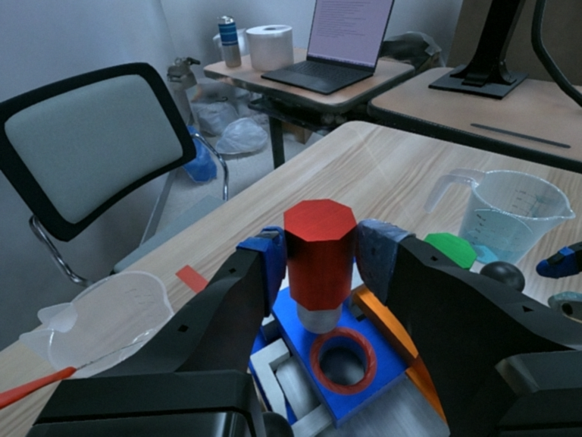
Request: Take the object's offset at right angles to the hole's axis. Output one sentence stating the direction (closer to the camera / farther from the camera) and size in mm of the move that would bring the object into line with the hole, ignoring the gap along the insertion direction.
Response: Move it 16 mm closer to the camera.
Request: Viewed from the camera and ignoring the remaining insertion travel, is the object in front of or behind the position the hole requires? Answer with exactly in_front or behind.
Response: behind
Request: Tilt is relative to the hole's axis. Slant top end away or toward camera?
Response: toward
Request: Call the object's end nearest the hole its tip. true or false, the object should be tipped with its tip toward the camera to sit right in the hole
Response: false
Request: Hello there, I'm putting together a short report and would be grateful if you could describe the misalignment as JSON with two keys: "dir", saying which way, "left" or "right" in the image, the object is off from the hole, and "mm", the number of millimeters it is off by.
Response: {"dir": "left", "mm": 13}
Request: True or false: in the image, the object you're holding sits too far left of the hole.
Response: True
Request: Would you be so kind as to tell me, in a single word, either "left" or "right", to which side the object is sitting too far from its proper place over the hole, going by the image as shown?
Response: left
